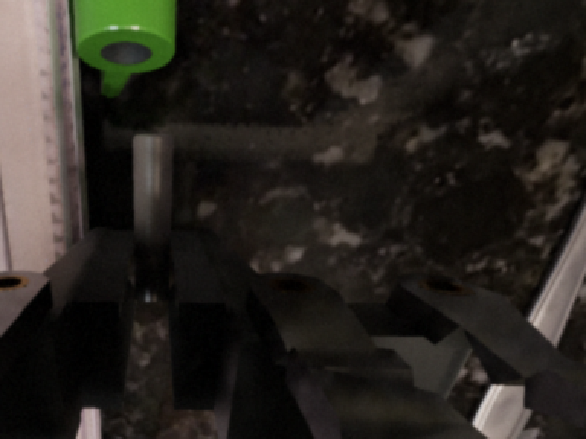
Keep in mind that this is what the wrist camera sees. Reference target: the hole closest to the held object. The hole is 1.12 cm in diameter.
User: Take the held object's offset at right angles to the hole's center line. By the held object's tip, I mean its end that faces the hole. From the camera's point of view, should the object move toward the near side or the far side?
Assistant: Toward the far side.
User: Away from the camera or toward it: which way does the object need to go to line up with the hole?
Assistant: away
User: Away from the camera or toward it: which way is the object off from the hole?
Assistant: toward
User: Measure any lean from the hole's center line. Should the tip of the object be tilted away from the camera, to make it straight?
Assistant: Yes
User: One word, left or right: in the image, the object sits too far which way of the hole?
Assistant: right
